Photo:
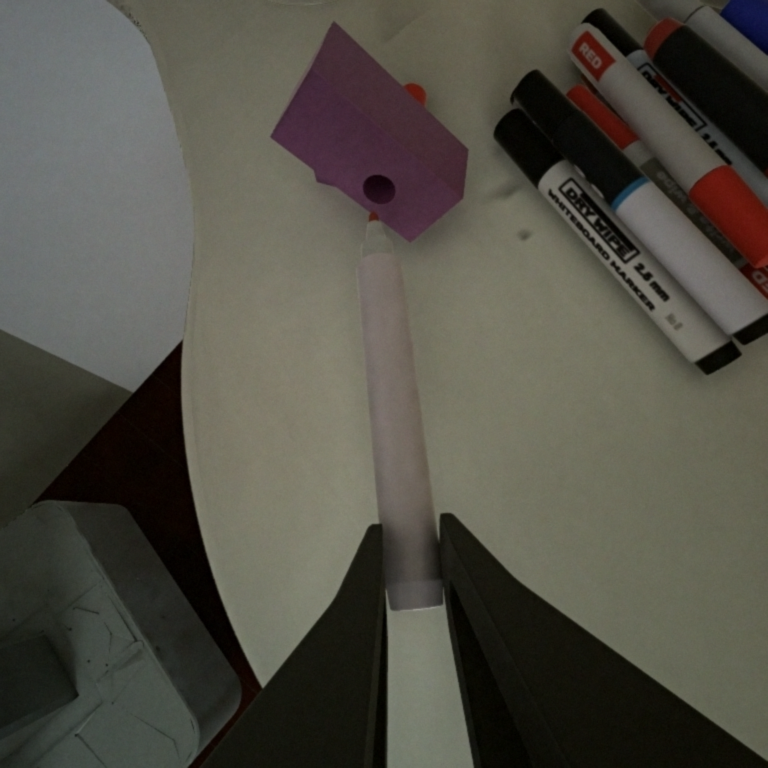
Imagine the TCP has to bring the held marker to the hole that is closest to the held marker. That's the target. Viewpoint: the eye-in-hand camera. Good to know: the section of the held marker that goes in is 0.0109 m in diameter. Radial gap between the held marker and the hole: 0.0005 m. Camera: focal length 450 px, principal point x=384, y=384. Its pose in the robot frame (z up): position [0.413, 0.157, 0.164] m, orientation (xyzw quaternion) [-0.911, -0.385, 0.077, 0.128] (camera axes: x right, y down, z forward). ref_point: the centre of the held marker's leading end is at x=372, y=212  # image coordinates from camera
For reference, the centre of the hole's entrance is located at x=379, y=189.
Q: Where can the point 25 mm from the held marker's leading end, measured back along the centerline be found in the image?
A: x=379, y=271

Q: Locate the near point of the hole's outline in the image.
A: x=382, y=175

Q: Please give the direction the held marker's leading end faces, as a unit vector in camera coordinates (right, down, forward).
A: [-0.09, -0.91, 0.39]

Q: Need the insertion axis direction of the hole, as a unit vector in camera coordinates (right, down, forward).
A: [0.16, -0.85, 0.50]

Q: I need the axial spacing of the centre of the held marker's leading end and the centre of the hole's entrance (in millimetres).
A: 13 mm

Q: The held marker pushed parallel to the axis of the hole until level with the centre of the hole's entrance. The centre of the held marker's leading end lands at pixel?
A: x=379, y=188

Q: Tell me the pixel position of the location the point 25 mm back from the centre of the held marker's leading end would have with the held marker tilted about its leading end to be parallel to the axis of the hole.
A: x=359, y=264

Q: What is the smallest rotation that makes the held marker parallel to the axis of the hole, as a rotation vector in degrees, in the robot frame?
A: [-4, -7, -14]

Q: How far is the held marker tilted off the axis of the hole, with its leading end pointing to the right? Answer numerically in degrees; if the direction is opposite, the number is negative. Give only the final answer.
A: -16

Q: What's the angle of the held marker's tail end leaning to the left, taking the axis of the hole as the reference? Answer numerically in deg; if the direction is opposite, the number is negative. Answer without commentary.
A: -16

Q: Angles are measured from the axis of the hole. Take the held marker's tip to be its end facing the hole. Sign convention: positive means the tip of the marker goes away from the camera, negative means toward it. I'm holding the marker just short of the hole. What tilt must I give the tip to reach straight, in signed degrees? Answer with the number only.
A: 4

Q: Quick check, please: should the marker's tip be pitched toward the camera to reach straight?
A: No

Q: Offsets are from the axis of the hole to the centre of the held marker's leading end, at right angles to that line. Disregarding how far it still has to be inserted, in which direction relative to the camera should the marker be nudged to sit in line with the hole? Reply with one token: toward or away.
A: away

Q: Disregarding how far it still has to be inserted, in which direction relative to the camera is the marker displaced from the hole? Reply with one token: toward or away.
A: toward

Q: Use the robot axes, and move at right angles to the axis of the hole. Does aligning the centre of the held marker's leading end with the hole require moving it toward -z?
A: Yes

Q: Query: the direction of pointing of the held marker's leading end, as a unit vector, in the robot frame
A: [-0.78, 0.61, -0.11]
